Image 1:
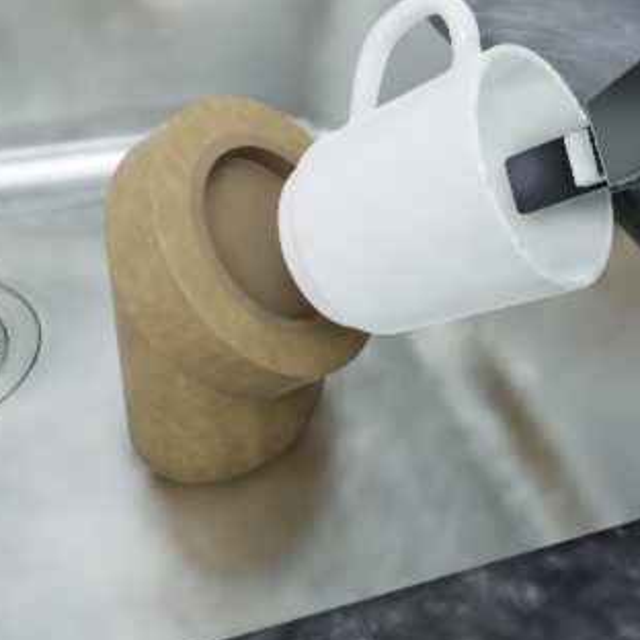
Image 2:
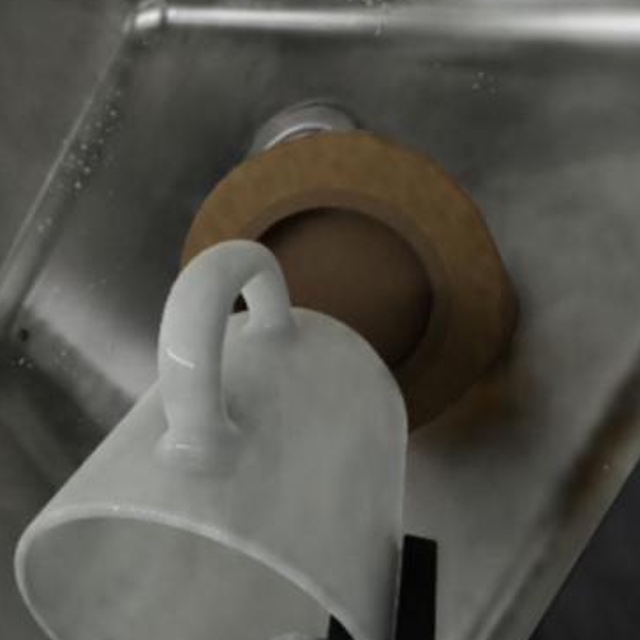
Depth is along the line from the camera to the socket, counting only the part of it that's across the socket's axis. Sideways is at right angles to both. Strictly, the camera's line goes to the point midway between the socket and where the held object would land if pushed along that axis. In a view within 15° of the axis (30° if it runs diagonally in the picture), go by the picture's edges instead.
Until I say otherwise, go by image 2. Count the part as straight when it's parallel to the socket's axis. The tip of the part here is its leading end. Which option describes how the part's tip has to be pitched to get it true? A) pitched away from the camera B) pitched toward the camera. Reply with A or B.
A
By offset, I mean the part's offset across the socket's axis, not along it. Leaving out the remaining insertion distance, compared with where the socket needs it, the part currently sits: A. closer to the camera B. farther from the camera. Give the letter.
B
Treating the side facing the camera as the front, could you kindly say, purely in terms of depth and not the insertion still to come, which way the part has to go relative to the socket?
Toward the front
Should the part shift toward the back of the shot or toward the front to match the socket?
Toward the front
